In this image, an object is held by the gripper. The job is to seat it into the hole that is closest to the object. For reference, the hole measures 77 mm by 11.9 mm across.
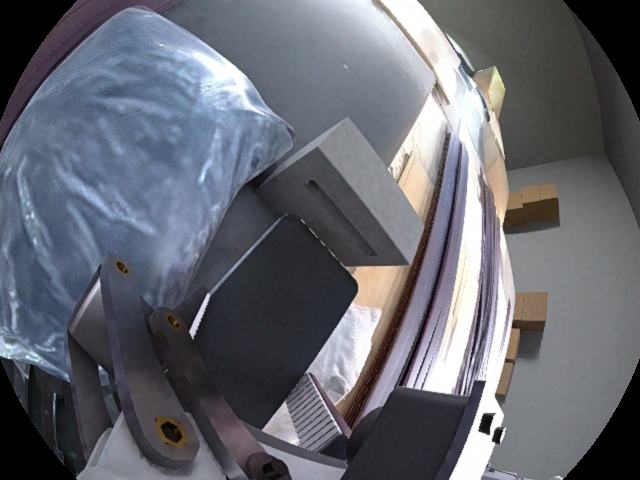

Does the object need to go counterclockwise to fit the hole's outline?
No
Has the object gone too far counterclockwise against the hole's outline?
Yes
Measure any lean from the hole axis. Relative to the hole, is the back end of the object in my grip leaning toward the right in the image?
No
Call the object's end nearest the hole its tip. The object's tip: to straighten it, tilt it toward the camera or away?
Toward, by 4°.
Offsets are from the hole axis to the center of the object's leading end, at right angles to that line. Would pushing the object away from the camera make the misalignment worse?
Yes
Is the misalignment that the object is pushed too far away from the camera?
Yes
